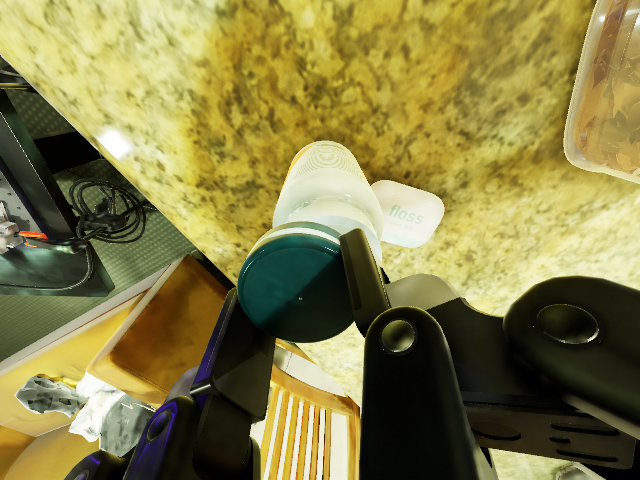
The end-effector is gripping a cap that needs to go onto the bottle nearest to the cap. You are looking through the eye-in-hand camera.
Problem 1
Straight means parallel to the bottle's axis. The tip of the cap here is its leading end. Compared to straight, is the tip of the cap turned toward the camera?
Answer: No

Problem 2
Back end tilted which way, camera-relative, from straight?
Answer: Toward the camera.

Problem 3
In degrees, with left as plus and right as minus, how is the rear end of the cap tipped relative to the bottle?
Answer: +2°

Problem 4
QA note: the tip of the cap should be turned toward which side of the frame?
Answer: Left

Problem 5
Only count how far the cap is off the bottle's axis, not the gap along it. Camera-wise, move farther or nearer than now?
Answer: Nearer

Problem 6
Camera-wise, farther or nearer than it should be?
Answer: Farther

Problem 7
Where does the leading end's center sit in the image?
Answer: (304, 273)

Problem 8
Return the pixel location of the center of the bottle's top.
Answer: (330, 262)

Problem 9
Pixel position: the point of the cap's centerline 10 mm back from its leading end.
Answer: (301, 289)

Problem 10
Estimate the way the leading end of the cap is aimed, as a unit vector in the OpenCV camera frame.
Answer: [0.03, -0.42, 0.91]

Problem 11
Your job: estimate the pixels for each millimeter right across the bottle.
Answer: 2.7

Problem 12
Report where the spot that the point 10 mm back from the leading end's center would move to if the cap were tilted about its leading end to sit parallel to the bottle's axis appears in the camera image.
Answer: (302, 293)

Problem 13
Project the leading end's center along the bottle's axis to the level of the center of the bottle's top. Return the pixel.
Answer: (305, 266)
